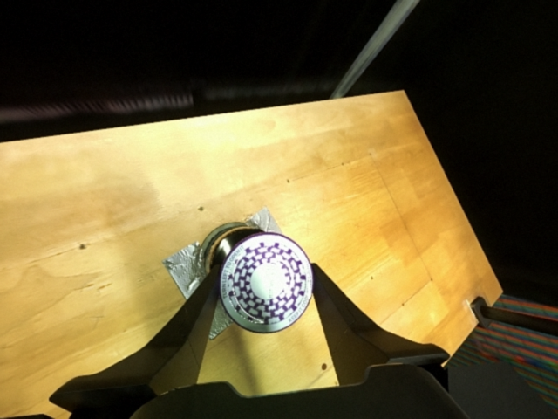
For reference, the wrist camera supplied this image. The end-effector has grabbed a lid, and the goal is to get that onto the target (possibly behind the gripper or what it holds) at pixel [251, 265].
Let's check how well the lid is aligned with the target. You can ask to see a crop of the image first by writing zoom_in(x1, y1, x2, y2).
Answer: zoom_in(160, 170, 360, 370)
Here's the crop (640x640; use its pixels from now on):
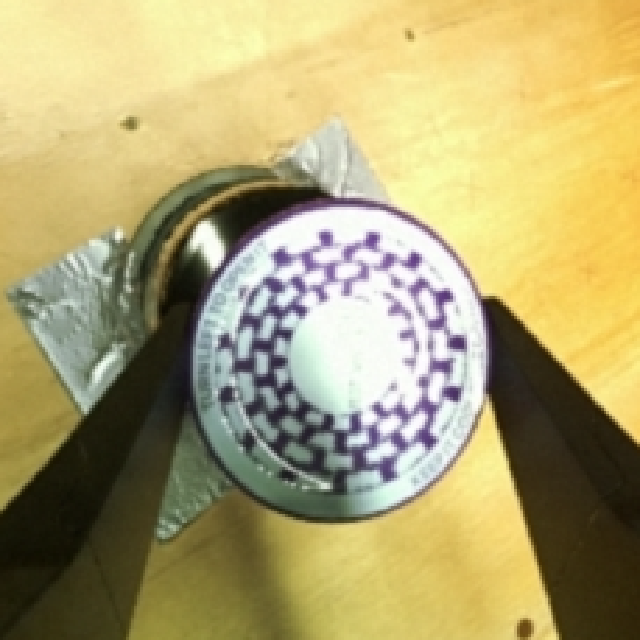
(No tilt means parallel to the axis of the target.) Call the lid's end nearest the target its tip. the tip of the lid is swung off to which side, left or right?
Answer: right
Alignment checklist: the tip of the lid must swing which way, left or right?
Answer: left
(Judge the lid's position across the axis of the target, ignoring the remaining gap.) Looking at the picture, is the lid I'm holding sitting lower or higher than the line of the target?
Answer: lower
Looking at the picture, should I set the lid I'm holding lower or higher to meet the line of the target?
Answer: higher
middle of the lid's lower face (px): [342, 348]
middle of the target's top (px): [291, 305]
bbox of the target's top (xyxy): [164, 187, 402, 437]
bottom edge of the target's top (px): [287, 438]
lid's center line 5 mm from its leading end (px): [343, 353]
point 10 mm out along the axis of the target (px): [298, 309]
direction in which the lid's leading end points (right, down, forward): [-0.13, 0.17, 0.98]
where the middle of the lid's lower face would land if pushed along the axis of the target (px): [326, 338]
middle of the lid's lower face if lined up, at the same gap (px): [303, 312]
